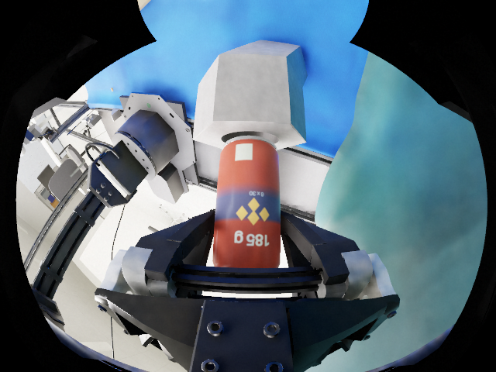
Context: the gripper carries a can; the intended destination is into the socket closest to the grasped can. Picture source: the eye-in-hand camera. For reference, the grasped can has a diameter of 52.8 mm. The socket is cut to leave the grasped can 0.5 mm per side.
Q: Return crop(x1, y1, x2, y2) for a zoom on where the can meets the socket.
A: crop(150, 90, 330, 270)
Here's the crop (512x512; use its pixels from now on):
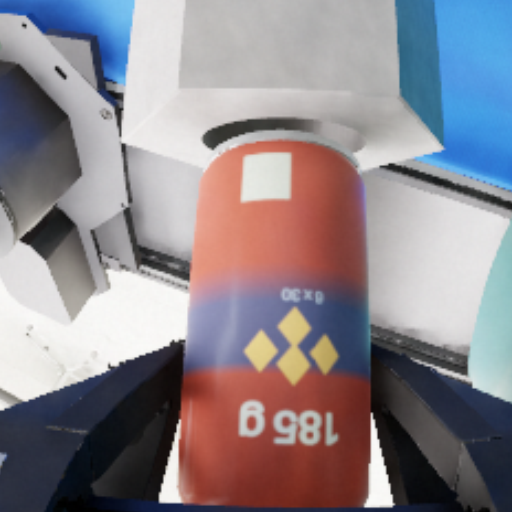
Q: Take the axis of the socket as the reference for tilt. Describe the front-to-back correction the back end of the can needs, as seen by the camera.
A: Leaning away from the camera
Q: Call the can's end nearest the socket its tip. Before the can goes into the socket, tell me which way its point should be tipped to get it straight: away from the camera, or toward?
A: Toward
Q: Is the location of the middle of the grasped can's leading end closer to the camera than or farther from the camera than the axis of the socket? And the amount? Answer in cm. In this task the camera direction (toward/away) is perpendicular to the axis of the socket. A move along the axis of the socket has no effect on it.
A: Hard to tell from this view: probably between 0.90 cm closer and 0.30 cm farther. A closer look or another angle would help.
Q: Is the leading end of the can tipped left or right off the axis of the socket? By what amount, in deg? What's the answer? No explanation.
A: Right, 1°
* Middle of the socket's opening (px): [283, 143]
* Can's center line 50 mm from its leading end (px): [278, 325]
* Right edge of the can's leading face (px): [360, 176]
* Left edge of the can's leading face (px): [204, 172]
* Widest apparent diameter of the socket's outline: 165 px
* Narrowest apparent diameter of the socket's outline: 44 px
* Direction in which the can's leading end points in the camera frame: [0.03, -0.94, 0.33]
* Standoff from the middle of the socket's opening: 1.05 cm
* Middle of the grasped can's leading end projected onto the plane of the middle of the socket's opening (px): [283, 143]
